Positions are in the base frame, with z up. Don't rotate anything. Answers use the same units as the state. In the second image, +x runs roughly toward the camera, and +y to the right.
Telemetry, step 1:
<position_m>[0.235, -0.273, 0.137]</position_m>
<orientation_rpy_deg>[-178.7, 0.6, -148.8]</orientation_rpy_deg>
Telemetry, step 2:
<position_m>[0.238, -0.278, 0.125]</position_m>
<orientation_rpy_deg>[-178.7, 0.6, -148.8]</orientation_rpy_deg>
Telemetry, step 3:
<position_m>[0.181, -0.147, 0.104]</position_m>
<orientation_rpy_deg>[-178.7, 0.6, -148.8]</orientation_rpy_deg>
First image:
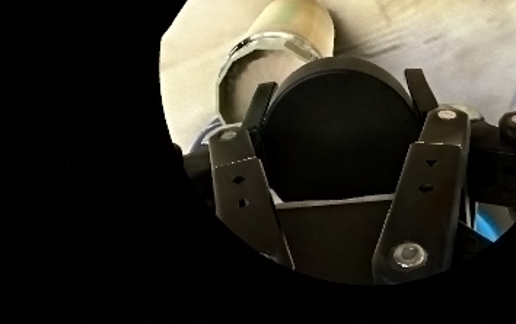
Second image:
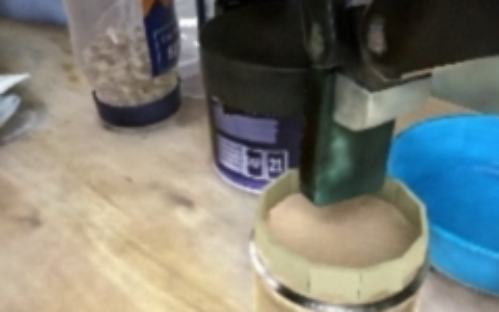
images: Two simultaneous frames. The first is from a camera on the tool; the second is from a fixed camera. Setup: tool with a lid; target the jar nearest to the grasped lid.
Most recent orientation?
[-178.7, 0.6, -148.8]

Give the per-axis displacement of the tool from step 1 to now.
[-0.054, 0.126, -0.033]

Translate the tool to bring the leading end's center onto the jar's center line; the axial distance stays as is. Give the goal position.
[0.206, -0.133, 0.104]

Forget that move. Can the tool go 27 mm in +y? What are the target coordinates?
[0.181, -0.120, 0.104]
